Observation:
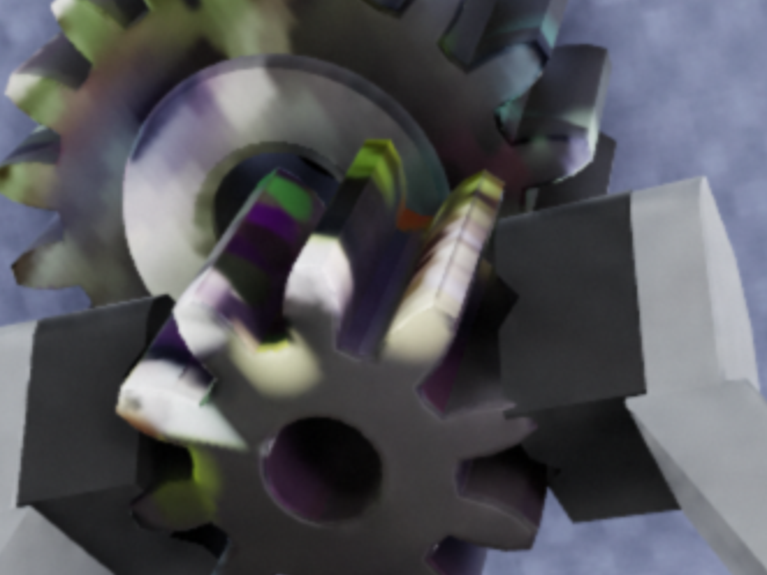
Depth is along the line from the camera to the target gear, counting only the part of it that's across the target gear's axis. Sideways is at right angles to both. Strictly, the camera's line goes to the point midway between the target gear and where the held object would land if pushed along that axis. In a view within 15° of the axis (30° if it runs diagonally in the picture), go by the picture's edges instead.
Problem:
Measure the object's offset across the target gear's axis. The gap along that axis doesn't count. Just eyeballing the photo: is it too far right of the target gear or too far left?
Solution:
It's too far right.
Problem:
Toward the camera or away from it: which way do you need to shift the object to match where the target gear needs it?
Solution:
Toward
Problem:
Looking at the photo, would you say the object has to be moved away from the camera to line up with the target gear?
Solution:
No
